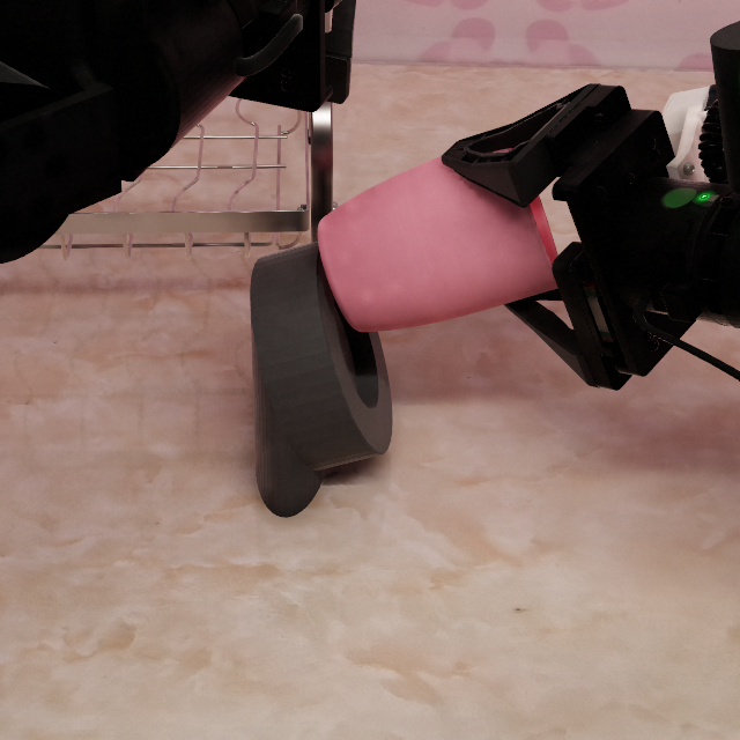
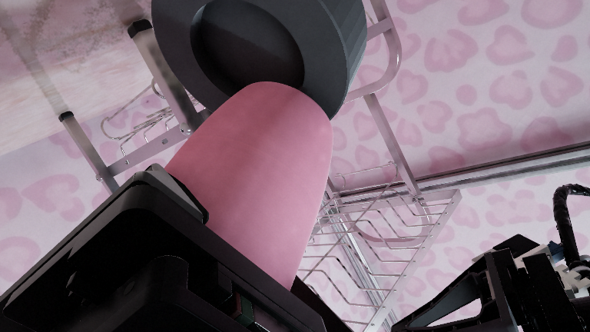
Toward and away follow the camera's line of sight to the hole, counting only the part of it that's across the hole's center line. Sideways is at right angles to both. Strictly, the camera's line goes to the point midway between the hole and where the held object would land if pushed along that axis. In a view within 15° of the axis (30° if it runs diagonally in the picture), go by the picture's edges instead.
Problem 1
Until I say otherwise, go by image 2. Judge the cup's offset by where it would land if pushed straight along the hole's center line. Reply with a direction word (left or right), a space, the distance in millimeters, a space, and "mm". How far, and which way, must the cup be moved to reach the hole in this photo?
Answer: left 35.1 mm
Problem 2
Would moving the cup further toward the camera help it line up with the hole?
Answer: Yes
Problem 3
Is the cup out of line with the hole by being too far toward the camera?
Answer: No
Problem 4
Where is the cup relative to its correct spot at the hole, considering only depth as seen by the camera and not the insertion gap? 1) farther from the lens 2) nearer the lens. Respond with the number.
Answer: 1
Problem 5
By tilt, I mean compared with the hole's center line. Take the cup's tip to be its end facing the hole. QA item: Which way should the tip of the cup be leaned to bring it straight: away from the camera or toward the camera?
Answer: The tip should be leaned 4° away from the camera.
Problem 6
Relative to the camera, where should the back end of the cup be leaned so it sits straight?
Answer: Toward the camera
